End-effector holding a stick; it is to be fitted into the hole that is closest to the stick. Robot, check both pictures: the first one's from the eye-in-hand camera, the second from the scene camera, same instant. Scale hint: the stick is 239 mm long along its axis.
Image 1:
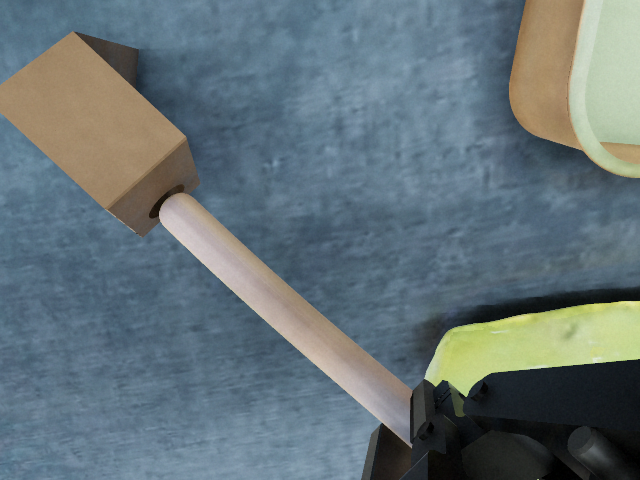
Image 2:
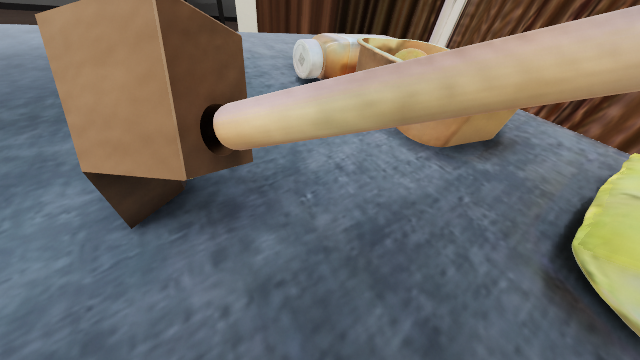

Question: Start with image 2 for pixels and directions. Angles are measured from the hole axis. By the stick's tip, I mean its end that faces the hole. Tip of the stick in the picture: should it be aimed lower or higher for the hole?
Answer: higher

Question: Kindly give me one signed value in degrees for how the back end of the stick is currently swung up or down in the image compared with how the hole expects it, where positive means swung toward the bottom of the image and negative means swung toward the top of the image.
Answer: -8°
